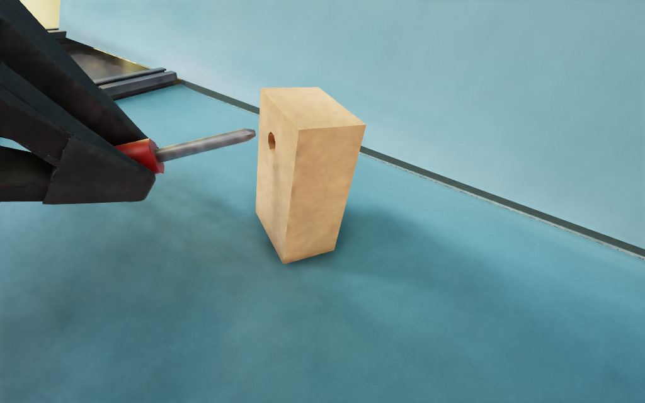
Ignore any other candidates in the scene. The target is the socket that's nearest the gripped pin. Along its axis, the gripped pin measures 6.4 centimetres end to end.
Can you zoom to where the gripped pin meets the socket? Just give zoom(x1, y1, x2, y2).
zoom(190, 60, 320, 190)
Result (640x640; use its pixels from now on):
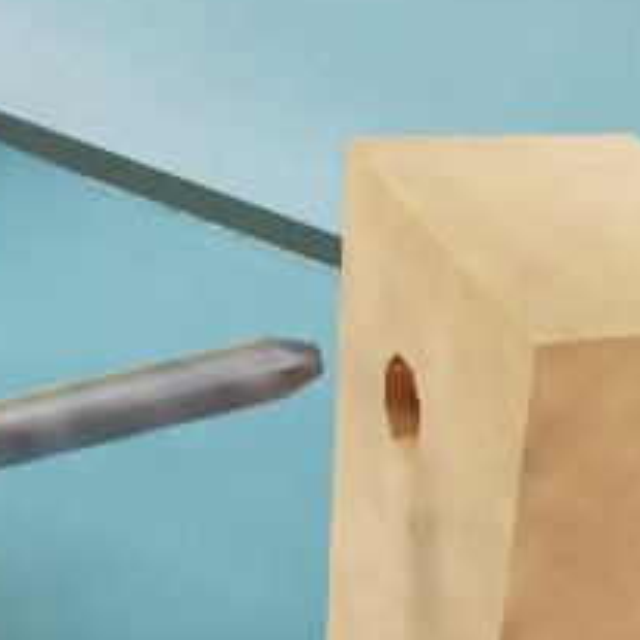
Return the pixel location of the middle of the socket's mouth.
(401, 405)
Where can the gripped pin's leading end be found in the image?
(321, 357)
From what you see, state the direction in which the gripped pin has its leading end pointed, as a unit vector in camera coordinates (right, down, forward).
[0.94, -0.28, 0.18]
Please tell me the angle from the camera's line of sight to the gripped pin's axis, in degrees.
87.8°
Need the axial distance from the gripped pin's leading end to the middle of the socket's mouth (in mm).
7.1 mm
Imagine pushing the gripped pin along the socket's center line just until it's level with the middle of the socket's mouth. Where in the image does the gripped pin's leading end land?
(403, 351)
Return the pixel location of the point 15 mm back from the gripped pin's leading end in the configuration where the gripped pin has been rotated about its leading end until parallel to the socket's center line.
(132, 371)
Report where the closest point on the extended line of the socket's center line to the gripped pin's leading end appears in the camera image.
(321, 412)
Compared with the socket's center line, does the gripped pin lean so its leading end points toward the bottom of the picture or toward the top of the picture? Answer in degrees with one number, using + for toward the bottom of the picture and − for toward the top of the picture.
-8.9
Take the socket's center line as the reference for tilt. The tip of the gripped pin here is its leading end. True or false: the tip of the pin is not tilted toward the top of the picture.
False
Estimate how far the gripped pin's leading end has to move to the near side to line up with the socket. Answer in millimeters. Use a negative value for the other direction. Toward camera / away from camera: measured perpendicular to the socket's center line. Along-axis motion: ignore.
-2.0
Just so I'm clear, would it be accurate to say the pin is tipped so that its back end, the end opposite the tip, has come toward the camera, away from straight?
No
